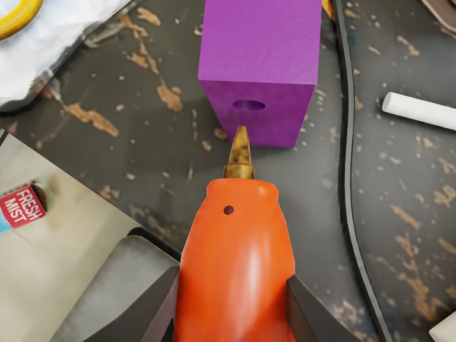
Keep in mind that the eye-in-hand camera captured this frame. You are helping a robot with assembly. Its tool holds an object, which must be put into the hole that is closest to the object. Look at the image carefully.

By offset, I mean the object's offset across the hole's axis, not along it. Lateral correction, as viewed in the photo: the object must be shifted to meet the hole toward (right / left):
Right
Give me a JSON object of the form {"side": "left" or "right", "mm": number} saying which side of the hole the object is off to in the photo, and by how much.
{"side": "left", "mm": 1.6}
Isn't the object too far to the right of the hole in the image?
No
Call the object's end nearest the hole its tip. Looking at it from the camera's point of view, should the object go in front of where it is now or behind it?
behind
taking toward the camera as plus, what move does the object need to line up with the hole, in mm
-3.8 mm
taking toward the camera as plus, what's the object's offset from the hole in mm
+3.8 mm
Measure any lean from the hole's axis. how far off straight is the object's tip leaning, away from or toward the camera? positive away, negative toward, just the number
+5°
